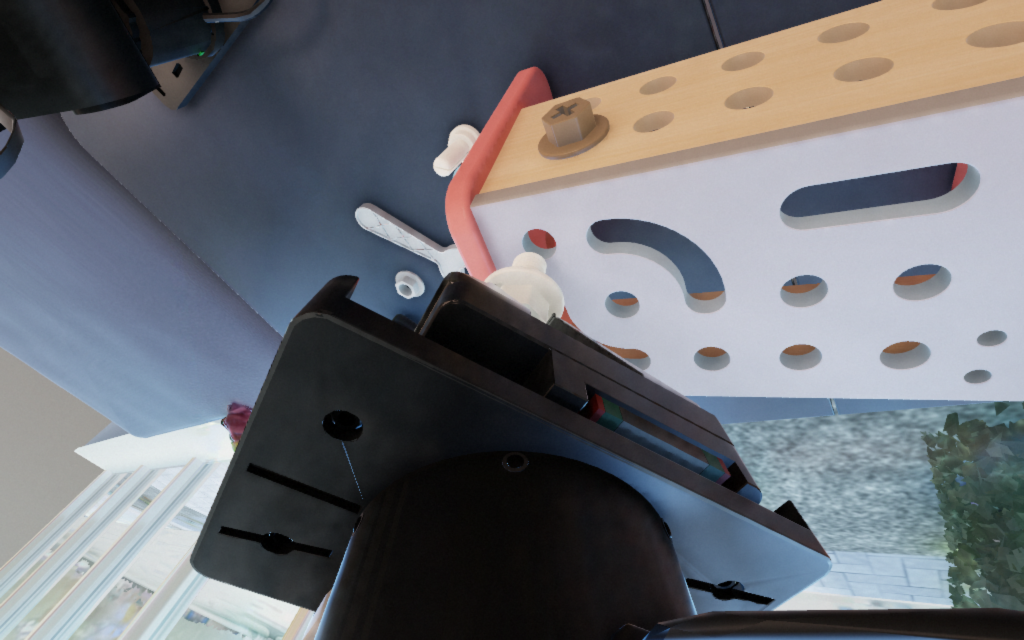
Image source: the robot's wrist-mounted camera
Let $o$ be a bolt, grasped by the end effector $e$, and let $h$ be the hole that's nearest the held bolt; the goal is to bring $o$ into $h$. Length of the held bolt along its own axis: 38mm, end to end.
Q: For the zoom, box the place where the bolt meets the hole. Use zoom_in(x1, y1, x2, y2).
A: zoom_in(470, 210, 600, 340)
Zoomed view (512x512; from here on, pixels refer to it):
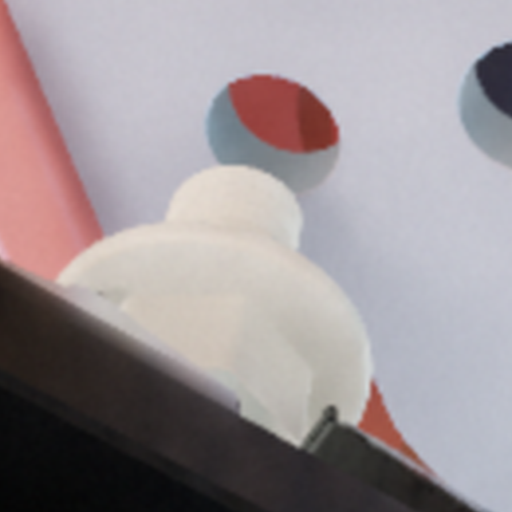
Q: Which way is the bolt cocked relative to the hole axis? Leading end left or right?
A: left
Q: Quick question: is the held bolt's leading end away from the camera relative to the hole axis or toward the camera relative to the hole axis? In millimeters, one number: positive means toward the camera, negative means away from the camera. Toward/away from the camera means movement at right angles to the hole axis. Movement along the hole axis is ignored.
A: -2.8
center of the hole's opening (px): (272, 136)
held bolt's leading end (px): (241, 208)
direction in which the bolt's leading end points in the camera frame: [0.16, -0.67, 0.72]
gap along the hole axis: 10.3 mm
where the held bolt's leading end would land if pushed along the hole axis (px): (266, 157)
